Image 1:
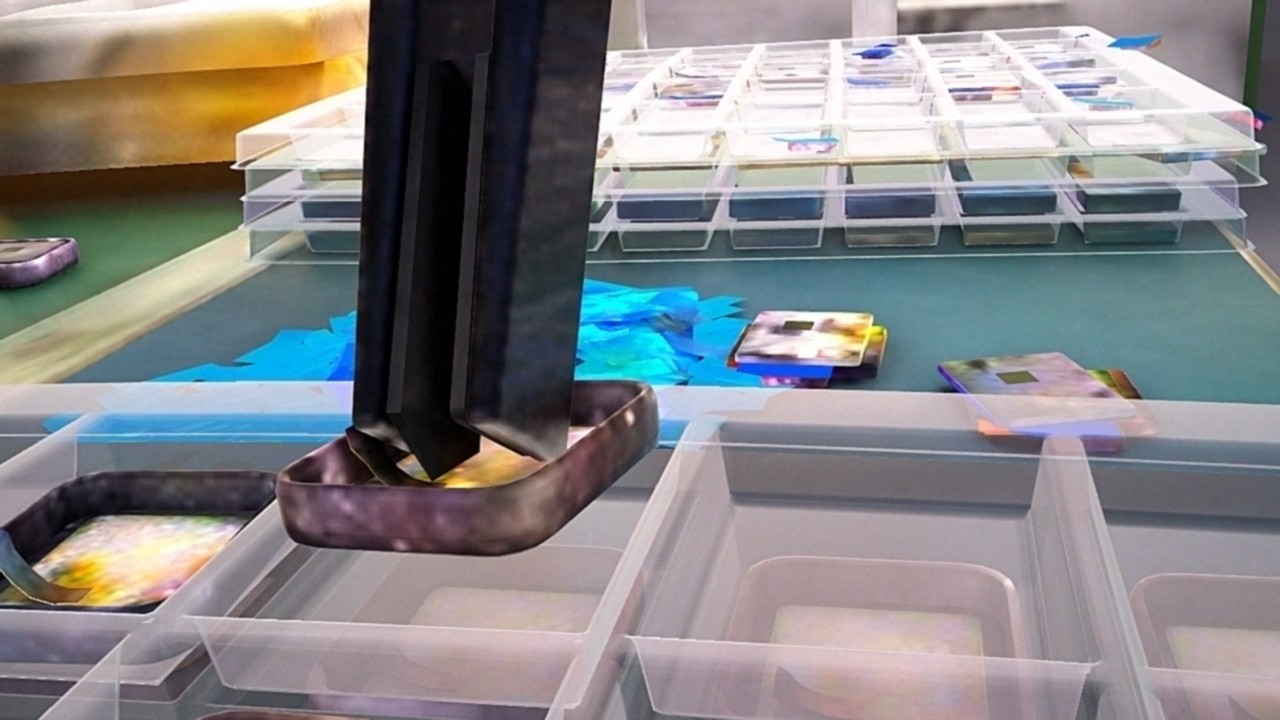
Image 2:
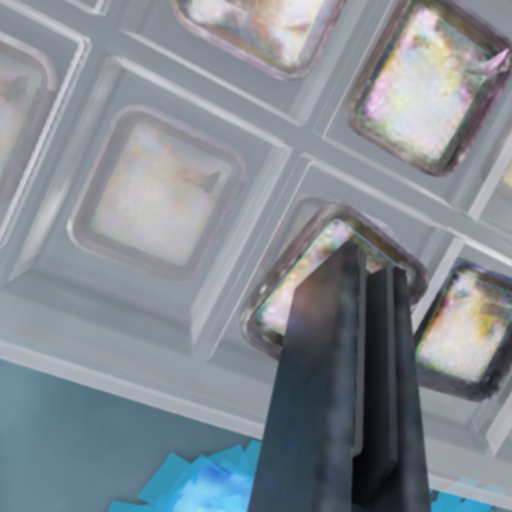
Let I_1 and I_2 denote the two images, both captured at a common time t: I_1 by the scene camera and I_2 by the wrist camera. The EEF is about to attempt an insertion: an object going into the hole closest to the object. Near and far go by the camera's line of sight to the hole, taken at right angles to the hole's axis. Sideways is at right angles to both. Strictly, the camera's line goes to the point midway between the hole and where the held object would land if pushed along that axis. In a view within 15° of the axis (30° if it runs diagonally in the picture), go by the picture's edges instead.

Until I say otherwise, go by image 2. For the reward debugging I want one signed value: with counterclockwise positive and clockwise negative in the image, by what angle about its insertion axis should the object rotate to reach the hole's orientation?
11°
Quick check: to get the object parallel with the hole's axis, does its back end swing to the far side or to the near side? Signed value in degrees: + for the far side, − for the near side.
-6
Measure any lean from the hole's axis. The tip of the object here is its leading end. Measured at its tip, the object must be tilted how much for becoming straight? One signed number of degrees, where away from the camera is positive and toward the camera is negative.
+6°
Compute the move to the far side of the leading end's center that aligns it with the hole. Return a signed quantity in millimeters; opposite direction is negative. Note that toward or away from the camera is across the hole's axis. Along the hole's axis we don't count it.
+3.0
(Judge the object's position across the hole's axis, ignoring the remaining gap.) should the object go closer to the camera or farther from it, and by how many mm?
farther from the camera, 3.0 mm
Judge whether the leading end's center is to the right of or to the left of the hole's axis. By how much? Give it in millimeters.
left, 0.5 mm
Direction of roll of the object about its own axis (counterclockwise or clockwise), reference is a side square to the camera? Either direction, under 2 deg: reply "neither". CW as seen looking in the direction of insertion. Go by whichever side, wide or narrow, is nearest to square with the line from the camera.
counterclockwise
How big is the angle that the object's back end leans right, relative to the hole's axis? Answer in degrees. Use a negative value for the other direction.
0
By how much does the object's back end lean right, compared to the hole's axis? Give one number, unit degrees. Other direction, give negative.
0
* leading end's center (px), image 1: (484, 490)
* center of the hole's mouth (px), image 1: (470, 505)
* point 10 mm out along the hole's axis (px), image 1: (463, 438)
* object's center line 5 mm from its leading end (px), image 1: (478, 456)
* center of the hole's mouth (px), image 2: (335, 294)
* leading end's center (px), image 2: (331, 290)
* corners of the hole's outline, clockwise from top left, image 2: (313, 155), (456, 231), (354, 413), (207, 361)
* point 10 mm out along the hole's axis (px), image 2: (343, 307)
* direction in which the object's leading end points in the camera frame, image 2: [-0.30, -0.33, 0.90]
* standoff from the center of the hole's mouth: 3.0 mm
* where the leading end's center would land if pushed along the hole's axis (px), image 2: (329, 287)
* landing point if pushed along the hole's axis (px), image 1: (486, 510)
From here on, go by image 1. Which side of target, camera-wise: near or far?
Near.
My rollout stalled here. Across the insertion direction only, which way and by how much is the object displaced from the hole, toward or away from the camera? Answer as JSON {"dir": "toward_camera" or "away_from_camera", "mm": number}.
{"dir": "toward_camera", "mm": 2.2}
